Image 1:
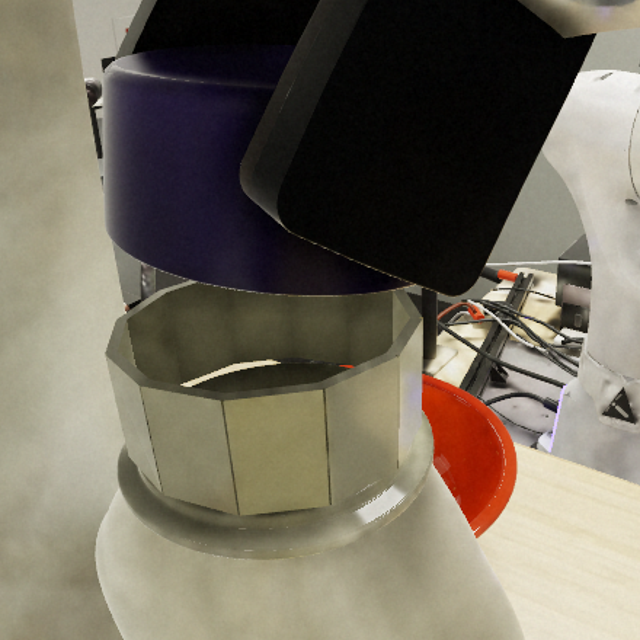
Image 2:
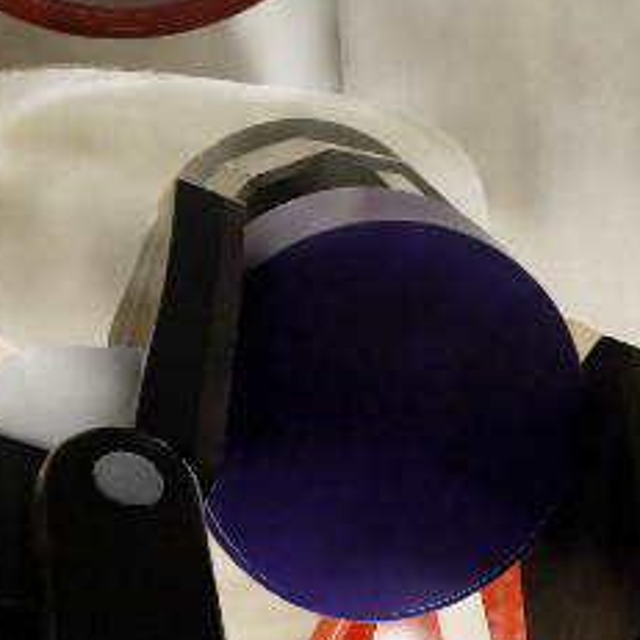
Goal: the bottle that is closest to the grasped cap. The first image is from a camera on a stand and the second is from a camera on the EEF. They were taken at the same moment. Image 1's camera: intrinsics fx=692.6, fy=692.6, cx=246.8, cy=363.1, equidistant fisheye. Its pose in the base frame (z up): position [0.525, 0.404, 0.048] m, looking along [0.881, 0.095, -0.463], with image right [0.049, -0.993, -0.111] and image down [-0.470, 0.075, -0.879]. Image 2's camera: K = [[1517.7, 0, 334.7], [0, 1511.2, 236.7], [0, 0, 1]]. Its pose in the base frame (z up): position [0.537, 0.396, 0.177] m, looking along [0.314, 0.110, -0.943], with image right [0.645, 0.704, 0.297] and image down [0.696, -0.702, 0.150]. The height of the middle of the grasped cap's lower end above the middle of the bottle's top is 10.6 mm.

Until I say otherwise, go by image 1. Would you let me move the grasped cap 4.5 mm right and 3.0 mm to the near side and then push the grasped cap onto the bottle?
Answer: Not yet. That move goes the wrong way. Tilt the grasped cap's back end 8° left and 4° to the far side, pivoting on its leading end. Shift the grasped cap 4.5 mm left and 3.0 mm to the near side. Then guide it straight on.
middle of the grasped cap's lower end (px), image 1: (291, 217)
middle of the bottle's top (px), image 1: (261, 317)
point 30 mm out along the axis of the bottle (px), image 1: (230, 51)
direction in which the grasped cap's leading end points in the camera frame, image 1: [-0.02, 0.85, 0.53]
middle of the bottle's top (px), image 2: (337, 308)
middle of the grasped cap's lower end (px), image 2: (358, 376)
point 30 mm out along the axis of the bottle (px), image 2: (431, 369)
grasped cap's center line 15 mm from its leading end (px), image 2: (383, 420)
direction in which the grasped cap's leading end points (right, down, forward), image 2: [-0.15, -0.20, 0.97]
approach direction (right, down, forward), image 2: [-0.30, -0.15, 0.94]
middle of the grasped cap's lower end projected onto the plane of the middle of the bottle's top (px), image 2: (329, 354)
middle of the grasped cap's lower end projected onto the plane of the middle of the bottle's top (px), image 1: (298, 303)
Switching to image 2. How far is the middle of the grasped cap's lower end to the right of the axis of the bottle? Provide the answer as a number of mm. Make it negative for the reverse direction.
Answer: -1.0
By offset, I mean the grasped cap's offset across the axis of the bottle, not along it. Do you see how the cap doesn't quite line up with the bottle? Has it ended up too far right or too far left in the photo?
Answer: It's ended up too far left.
